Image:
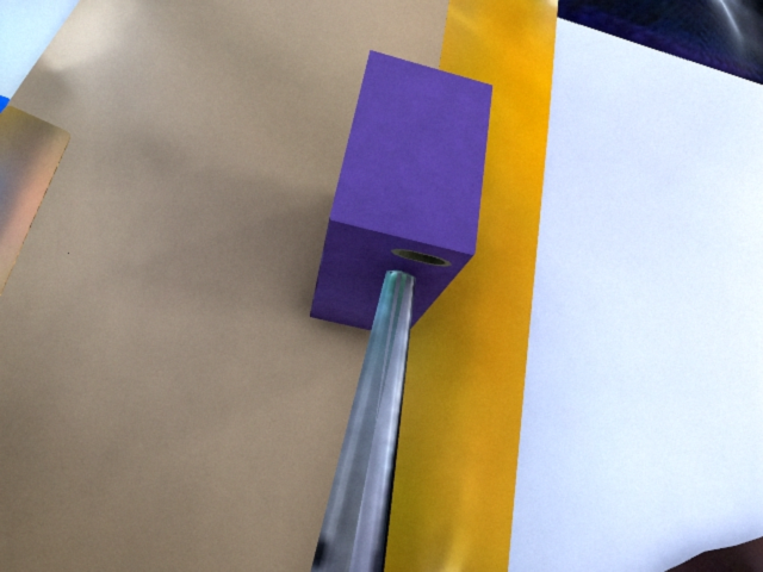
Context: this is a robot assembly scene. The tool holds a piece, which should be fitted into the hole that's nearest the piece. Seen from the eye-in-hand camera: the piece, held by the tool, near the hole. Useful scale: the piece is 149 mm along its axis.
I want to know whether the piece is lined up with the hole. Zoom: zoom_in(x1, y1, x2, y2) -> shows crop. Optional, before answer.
zoom_in(260, 160, 500, 400)
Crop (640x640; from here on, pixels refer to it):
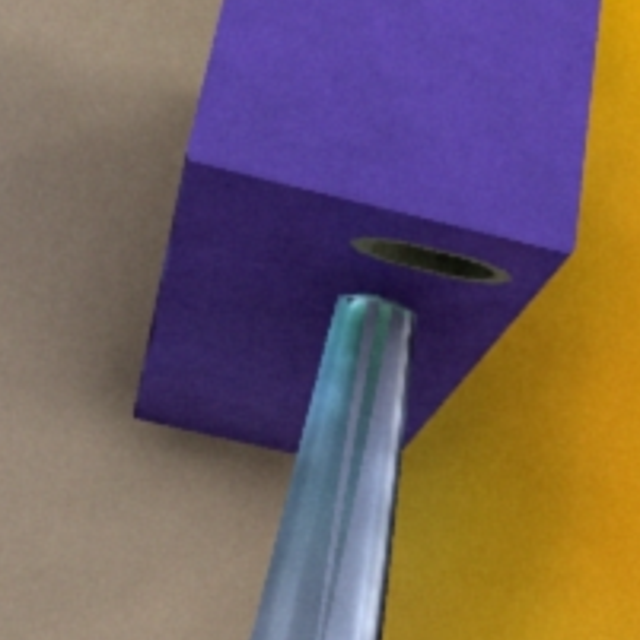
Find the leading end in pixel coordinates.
(378, 298)
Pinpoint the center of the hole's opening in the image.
(431, 260)
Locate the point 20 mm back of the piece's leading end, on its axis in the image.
(343, 495)
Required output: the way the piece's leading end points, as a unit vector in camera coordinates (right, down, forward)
[0.18, -0.90, 0.40]
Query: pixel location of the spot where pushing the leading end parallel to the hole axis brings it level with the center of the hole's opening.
(381, 282)
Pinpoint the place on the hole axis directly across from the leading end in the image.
(428, 277)
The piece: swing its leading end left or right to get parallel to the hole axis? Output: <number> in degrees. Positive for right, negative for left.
-0.6
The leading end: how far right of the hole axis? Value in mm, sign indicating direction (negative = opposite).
-4.3
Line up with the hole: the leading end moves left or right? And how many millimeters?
4.3 mm right
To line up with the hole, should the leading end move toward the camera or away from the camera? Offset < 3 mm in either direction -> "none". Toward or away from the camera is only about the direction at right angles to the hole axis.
Toward
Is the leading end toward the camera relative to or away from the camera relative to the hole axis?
Away
